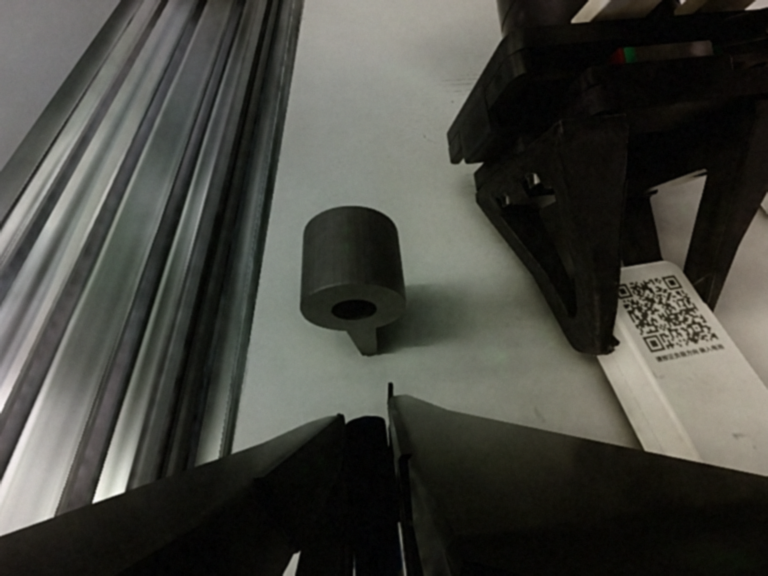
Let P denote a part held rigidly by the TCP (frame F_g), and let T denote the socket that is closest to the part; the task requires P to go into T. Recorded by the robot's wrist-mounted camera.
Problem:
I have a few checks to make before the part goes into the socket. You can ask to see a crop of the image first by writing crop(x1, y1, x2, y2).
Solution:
crop(110, 176, 510, 576)
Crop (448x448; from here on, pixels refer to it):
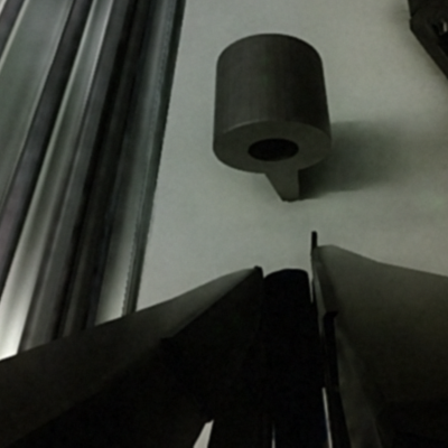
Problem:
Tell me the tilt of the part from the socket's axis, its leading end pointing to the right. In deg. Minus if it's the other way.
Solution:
-3
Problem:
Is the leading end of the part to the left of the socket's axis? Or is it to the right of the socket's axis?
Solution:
Right
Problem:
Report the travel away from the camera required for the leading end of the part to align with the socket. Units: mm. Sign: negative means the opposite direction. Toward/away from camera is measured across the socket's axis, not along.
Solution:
-4.0
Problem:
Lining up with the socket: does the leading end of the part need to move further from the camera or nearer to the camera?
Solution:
Nearer
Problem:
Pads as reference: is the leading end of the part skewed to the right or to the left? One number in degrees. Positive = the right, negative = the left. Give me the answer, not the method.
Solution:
-1
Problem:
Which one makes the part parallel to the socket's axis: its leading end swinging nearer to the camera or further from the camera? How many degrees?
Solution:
6° nearer
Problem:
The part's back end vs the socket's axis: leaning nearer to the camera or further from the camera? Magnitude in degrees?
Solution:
6° nearer
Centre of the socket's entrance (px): (273, 150)
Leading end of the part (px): (285, 270)
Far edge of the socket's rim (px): (274, 161)
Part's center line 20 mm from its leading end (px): (295, 371)
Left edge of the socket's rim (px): (248, 151)
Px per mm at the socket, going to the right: 3.9
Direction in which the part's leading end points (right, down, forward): [-0.13, -0.80, 0.58]
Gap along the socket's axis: 29.0 mm
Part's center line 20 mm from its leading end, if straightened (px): (290, 372)
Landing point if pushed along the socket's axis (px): (279, 156)
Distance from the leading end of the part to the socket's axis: 4.3 mm
